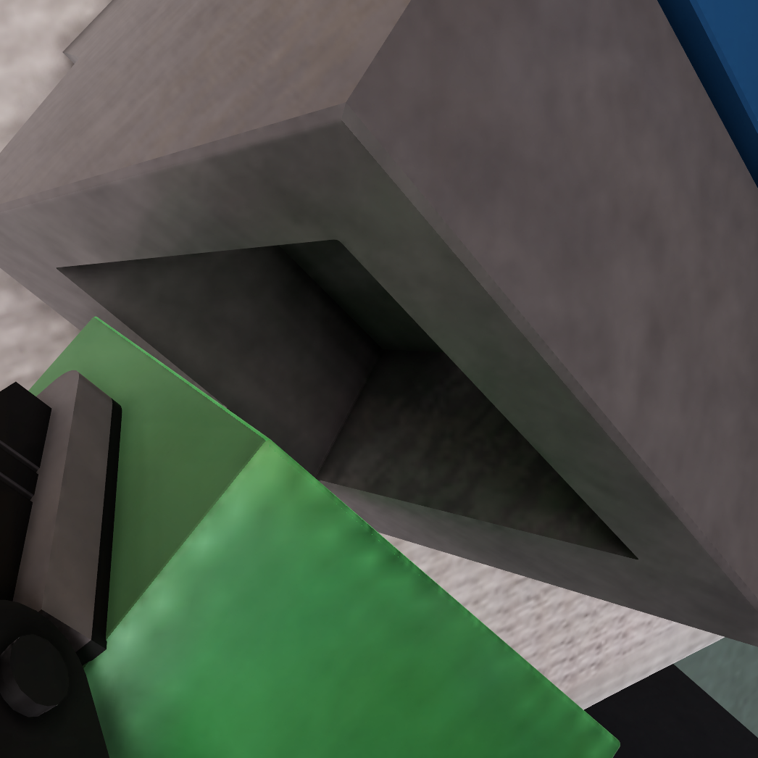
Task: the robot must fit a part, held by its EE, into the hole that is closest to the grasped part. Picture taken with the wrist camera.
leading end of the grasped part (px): (323, 500)
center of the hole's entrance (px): (321, 401)
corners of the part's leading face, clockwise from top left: (94, 314), (269, 437), (623, 744), (347, 528)
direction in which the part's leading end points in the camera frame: [0.63, -0.76, 0.19]
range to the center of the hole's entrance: 11.7 cm
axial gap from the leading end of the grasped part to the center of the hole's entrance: 11.8 mm
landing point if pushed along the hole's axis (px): (362, 424)
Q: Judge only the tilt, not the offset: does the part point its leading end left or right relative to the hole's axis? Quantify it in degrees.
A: right, 10 deg
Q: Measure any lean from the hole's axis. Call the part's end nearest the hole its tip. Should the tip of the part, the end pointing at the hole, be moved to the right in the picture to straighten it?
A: No
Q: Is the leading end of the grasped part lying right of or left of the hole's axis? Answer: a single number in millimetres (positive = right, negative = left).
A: 6.4
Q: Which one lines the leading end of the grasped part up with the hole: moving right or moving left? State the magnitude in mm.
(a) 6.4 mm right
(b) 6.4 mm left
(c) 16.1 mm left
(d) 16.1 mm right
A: b
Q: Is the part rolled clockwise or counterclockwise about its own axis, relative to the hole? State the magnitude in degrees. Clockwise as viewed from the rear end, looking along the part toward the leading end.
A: counterclockwise, 3 deg
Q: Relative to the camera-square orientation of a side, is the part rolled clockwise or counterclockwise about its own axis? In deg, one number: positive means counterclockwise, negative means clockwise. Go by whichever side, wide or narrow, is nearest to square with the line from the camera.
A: -36
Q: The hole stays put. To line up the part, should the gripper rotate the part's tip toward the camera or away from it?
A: Rotate the tip 10° away from the camera.
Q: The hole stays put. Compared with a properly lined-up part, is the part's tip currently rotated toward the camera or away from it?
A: The tip is rotated 10° toward the camera.
